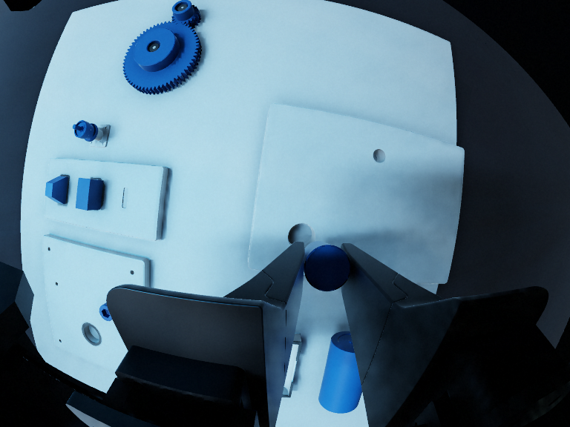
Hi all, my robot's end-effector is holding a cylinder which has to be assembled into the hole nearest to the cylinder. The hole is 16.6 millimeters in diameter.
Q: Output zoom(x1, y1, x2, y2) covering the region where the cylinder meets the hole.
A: zoom(260, 200, 400, 340)
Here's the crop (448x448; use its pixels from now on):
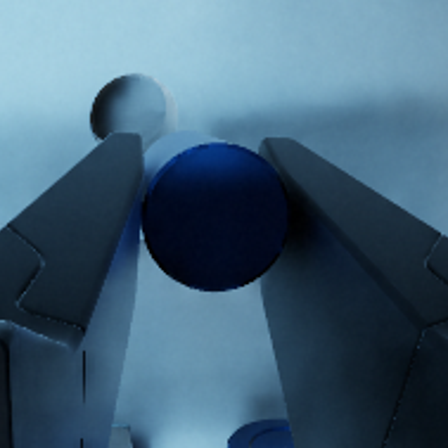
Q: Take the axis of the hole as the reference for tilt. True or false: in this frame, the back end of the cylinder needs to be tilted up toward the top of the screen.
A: False
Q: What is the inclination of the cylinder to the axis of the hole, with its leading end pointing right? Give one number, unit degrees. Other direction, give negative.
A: 7
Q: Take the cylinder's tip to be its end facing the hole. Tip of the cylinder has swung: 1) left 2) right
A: 2
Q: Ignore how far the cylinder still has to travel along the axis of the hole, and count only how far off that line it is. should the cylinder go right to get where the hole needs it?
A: no
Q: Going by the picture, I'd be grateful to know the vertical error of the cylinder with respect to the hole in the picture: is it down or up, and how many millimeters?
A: Down, 6.1 mm
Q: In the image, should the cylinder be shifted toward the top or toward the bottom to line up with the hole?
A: Toward the top
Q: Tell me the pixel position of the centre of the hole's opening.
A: (134, 118)
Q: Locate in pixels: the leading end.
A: (185, 178)
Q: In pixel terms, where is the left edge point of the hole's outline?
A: (90, 118)
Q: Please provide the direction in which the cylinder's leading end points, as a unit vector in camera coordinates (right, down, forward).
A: [0.06, 0.08, 1.00]
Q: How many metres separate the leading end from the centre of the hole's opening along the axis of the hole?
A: Unclear when looking along the axis: probably 0.0180 to 0.0350 m. A look from the side would settle it.
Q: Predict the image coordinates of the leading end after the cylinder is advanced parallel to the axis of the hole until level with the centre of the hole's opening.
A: (160, 148)
